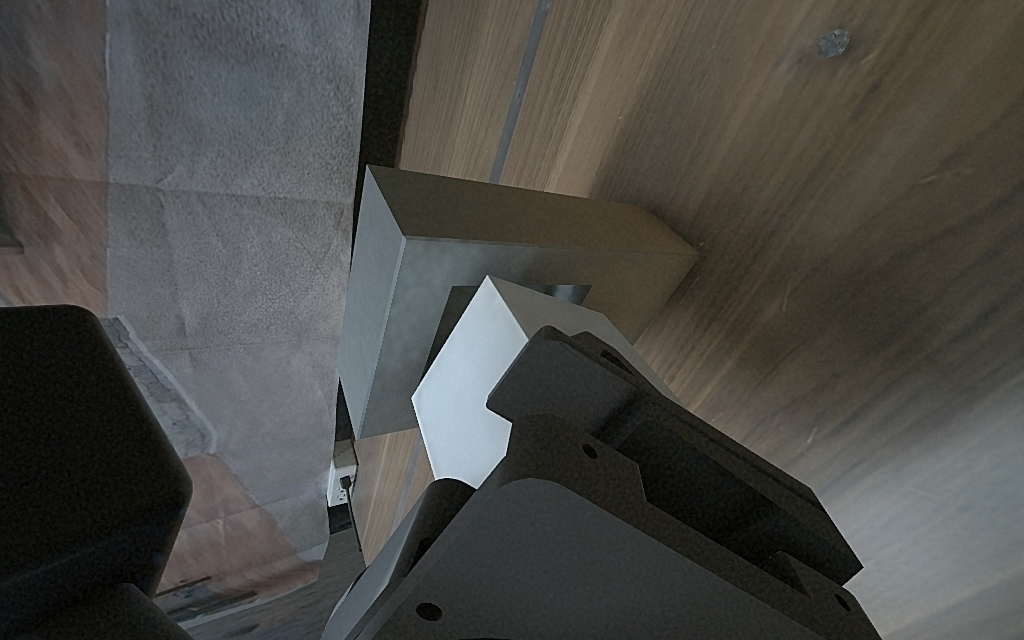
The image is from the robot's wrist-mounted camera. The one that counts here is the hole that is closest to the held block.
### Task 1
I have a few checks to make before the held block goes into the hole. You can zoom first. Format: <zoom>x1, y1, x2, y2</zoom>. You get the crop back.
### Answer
<zoom>270, 180, 630, 540</zoom>
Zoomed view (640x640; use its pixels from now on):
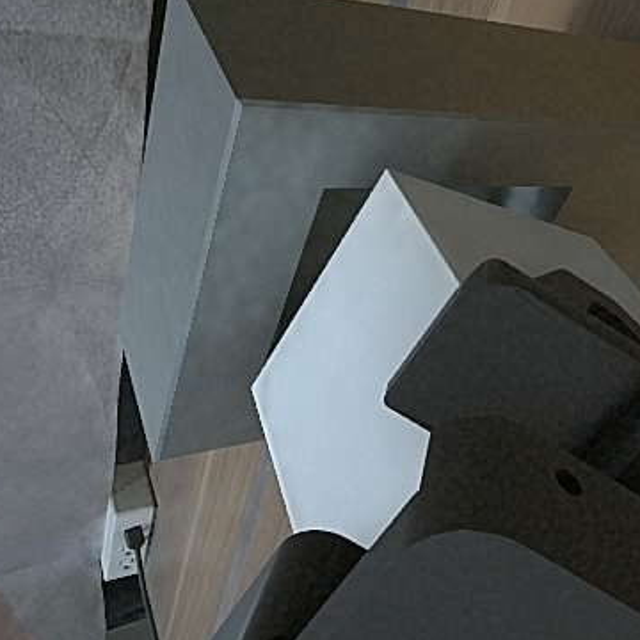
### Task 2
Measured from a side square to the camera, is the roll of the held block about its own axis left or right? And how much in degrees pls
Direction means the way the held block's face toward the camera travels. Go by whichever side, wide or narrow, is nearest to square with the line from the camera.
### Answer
Left, 35.9°
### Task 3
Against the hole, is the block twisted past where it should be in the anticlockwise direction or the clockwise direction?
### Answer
clockwise
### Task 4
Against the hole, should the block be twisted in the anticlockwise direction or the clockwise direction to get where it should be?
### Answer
anticlockwise
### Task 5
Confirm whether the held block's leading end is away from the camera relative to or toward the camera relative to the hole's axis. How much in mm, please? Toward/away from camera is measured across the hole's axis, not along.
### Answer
Toward, 5.7 mm
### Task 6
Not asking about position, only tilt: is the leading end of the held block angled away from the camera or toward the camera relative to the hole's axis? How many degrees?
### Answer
Away, 7.3°
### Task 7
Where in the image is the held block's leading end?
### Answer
x=429, y=309
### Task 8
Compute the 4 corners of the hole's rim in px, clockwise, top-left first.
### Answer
x=323, y=187, x=574, y=186, x=471, y=360, x=253, y=396
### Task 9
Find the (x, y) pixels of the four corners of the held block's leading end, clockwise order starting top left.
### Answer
x=386, y=166, x=593, y=237, x=458, y=408, x=250, y=387
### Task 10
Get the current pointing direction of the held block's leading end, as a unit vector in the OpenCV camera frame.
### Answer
[-0.38, -0.62, 0.69]
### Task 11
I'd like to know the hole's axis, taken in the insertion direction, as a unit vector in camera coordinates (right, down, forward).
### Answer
[-0.44, -0.68, 0.59]
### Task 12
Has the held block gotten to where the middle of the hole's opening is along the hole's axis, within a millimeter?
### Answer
No
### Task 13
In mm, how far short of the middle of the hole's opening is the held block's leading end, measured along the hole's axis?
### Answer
10.6 mm
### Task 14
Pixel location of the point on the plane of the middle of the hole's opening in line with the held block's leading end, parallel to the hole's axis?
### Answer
x=410, y=278
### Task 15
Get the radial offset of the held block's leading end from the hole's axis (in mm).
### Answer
5.8 mm
